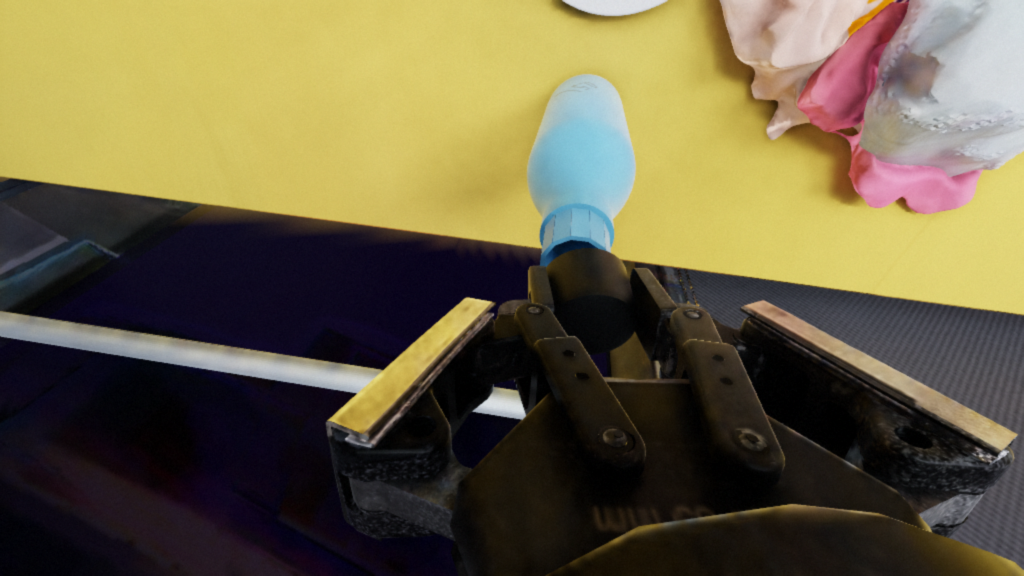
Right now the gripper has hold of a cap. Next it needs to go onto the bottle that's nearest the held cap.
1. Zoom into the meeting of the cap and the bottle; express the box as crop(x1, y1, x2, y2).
crop(500, 230, 670, 400)
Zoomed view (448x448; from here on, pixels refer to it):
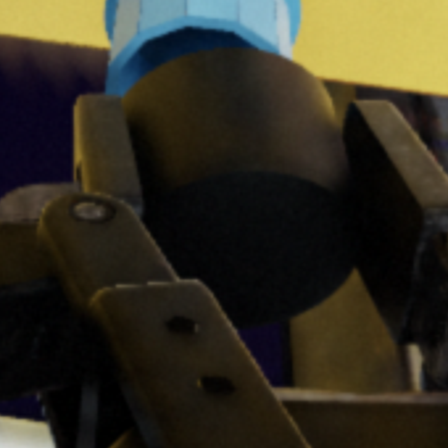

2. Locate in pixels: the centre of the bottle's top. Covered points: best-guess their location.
(197,97)

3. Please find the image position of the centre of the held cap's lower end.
(219,135)

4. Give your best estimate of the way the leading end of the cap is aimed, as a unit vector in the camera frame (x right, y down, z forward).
[0.01, -0.69, 0.73]

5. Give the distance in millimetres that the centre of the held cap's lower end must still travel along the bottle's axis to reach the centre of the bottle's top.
5.4 mm

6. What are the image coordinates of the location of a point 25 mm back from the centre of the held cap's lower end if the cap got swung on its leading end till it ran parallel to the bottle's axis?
(219,237)

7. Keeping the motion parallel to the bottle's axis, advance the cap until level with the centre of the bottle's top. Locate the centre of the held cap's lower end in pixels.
(219,116)

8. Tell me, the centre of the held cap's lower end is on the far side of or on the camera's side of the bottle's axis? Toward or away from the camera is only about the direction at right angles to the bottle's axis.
far side

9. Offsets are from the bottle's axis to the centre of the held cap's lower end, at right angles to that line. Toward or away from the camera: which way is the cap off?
Away from the camera

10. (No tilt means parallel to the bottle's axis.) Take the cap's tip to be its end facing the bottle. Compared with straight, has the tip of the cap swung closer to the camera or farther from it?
closer

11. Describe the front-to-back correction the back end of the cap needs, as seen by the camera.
Leaning toward the camera

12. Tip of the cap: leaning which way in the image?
Left

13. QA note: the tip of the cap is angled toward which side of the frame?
Left
